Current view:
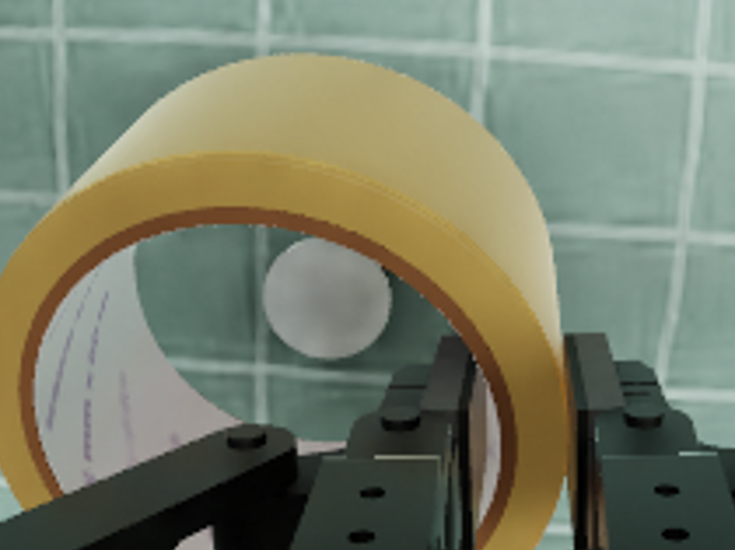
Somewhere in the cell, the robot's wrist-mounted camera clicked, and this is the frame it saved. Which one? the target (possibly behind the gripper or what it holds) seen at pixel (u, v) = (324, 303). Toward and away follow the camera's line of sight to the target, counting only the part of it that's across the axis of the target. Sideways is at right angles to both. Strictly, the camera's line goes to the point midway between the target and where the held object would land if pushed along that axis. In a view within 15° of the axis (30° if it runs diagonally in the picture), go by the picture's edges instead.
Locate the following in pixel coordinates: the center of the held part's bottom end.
[313, 287]
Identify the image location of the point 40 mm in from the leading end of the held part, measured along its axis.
[275, 396]
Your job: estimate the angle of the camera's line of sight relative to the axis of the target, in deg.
22°
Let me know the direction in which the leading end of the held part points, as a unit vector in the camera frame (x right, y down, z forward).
[0.06, -0.40, 0.91]
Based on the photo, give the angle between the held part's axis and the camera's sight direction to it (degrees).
28°
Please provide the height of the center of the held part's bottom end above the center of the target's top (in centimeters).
2.40 cm
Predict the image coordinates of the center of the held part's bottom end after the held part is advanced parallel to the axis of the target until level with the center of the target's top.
[328, 249]
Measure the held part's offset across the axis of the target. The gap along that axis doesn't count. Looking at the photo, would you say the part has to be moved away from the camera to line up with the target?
Yes
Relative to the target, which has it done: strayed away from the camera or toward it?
toward
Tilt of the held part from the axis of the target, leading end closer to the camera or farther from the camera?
closer
